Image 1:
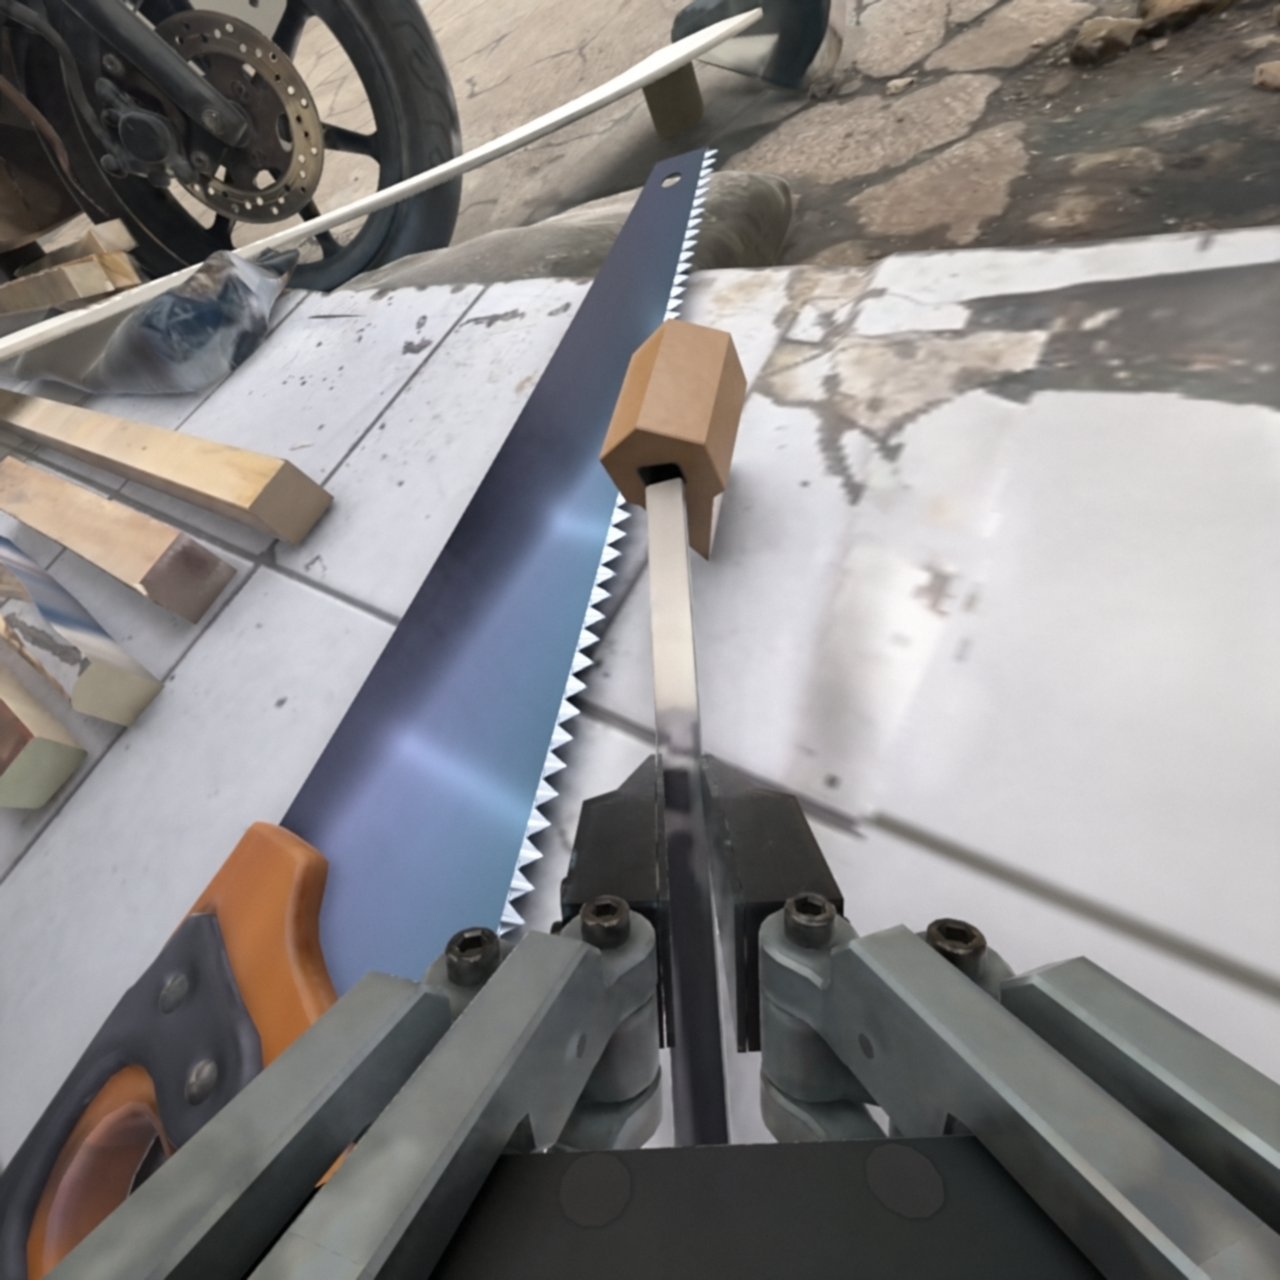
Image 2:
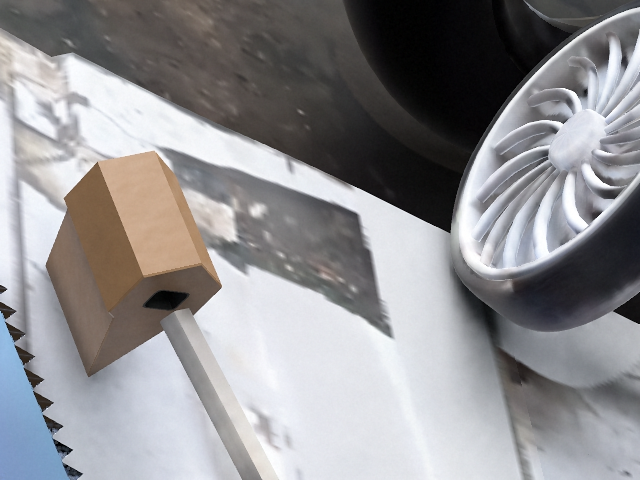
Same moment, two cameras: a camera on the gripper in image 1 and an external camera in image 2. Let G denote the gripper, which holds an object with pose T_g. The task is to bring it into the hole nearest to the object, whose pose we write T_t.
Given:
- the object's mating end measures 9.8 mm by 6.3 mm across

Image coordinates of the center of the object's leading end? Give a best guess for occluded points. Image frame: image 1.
(665, 488)

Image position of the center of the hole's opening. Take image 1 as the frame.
(661, 475)

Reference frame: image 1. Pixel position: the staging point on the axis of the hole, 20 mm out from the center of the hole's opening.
(645, 537)

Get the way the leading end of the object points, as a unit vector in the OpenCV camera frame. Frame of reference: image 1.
[-0.03, -0.88, 0.47]

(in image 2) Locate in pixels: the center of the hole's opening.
(166, 300)

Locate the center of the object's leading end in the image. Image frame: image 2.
(173, 313)

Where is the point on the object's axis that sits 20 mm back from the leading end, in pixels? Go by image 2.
(205, 374)

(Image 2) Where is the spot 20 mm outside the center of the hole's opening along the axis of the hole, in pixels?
(189, 358)

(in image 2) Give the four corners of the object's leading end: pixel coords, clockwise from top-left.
(156, 319), (172, 307), (190, 307), (174, 319)

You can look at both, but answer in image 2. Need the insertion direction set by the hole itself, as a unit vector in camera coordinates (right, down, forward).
[-0.36, -0.80, 0.48]

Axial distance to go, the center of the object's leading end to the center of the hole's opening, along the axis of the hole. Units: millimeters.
4.0 mm

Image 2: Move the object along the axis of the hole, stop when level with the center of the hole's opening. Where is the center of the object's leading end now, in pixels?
(169, 302)

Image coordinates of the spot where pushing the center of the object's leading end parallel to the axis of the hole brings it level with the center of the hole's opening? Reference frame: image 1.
(668, 476)

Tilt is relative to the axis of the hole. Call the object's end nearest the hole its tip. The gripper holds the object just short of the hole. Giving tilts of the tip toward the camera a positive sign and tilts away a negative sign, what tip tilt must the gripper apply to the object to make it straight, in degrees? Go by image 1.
+3°

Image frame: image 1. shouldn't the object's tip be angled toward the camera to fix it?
yes

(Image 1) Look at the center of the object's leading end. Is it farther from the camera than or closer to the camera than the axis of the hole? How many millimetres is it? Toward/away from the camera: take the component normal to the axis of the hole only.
0.3 mm closer

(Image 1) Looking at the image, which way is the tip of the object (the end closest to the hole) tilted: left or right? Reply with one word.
left

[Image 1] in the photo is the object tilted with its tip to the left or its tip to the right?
left

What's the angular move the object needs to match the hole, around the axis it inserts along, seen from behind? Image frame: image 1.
11 degrees counterclockwise

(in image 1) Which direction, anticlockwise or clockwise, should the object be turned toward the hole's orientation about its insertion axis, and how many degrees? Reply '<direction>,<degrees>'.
anticlockwise,11

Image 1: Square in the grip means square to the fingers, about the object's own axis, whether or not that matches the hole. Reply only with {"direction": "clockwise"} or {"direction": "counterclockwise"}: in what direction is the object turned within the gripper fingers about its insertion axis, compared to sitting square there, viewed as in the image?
{"direction": "counterclockwise"}

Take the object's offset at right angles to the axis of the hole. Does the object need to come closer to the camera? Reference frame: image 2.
Yes.

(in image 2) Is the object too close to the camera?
No.
